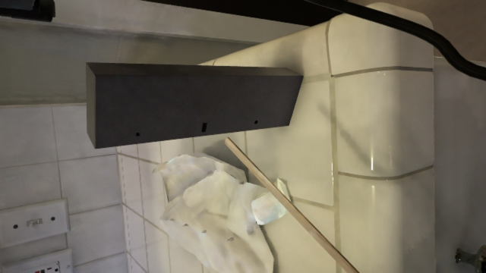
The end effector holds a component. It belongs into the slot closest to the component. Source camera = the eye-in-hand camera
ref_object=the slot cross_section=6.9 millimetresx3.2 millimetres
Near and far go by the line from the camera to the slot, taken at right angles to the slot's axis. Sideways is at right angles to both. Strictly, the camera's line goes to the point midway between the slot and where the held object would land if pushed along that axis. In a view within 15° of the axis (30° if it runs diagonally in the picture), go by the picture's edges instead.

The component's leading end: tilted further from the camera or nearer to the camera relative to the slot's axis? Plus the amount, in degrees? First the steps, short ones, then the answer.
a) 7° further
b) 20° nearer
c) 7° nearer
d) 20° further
If it were straight, the component would be seen about 45° from end-on
It's seen about 65° from end-on
Its back end leans 65 - 45 = 20° further from the camera, so its leading end points nearer to the camera
Final answer: b
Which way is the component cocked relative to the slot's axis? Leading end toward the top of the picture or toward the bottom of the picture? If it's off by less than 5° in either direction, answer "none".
none
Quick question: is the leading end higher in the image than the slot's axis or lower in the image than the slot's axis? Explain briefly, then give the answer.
Leading end at x=226, y=139, slot at x=204, y=127
Gap along the axis ≈ 26.3 mm
Pushed straight in, it lands at x=205, y=120
Its miss has a component of 5.8 px toward the top of the picture
Scale that way ≈ 1.52 px/mm
Offset = 5.8 / 1.52 = 3.8 mm
Final answer: higher
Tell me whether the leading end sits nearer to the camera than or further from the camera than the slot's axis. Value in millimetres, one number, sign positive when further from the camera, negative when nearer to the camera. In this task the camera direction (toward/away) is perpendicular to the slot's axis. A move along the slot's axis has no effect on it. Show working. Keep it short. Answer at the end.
Leading end at x=226, y=139, slot at x=204, y=127
Gap along the axis ≈ 26.3 mm
Pushed straight in, it lands at x=205, y=120
Its miss has a component of 4.1 px nearer to the camera
Scale that way ≈ 1.17 px/mm
Offset = 4.1 / 1.17 = 3.5 mm
Final answer: -3.5
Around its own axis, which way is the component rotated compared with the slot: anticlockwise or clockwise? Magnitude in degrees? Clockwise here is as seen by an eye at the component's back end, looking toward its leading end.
Hard to tell from this view: somewhere between 11° clockwise and 28° anticlockwise. I'd look again from closer, or from another side.
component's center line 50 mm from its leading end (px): x=284, y=200
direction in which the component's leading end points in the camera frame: [-0.65, -0.65, 0.40]
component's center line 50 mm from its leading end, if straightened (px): x=278, y=188
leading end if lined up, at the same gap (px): x=224, y=147
